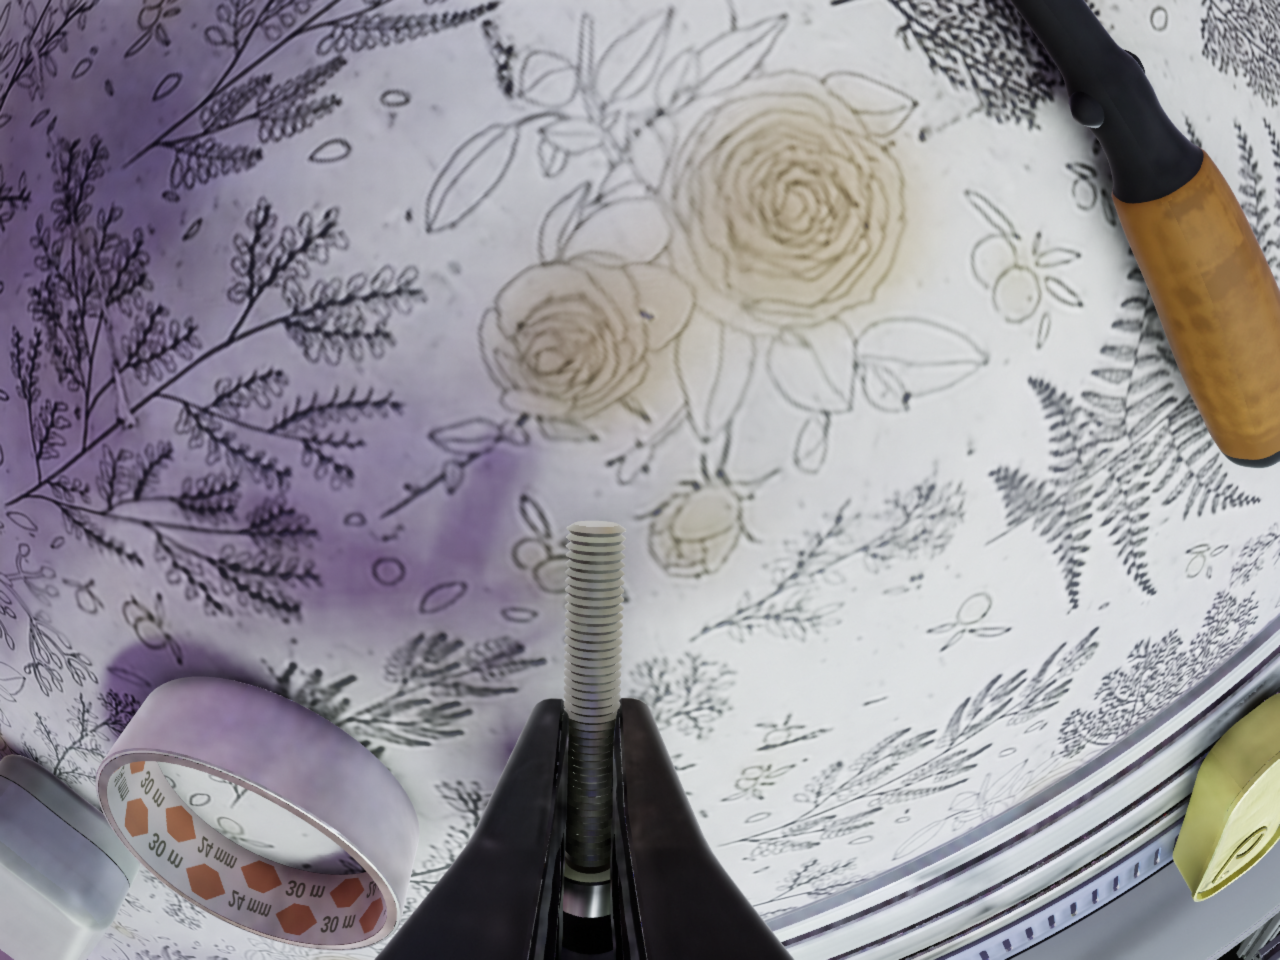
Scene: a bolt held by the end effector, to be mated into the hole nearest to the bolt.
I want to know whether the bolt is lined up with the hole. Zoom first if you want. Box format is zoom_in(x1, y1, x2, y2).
zoom_in(370, 490, 840, 960)
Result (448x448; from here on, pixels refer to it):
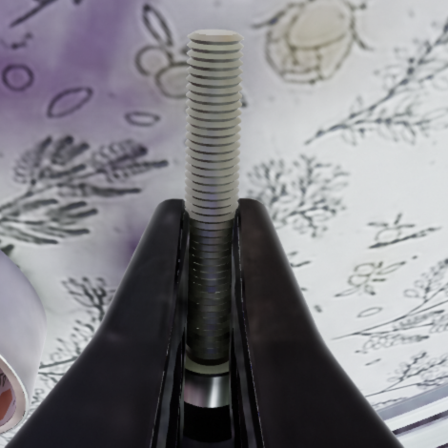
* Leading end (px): (209, 386)
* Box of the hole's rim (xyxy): [166, 371, 253, 442]
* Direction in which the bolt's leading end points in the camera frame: [-0.04, 1.00, 0.08]
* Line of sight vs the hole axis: 29 deg
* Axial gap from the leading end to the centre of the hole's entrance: 6.9 mm
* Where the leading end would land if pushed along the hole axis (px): (209, 404)
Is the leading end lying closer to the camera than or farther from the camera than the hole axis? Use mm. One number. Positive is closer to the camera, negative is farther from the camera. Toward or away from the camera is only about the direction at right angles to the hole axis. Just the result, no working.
-0.4
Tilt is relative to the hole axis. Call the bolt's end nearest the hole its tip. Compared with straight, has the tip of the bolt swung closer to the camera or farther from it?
closer
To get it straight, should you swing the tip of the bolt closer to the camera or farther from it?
farther
